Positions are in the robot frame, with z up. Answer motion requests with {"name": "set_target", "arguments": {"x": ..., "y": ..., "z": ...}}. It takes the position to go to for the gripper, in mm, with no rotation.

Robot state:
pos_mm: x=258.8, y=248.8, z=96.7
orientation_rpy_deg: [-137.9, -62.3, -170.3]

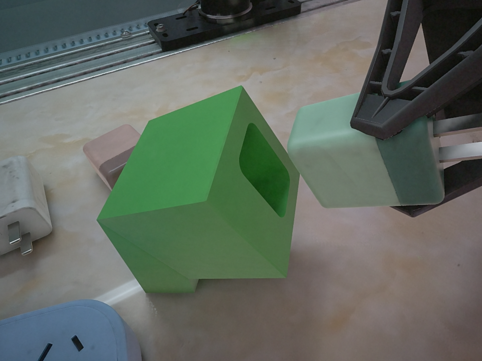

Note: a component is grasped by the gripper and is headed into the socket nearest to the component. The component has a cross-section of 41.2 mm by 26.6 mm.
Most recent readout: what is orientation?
[-137.9, -62.3, -170.3]

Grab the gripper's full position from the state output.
x=258.8, y=248.8, z=96.7
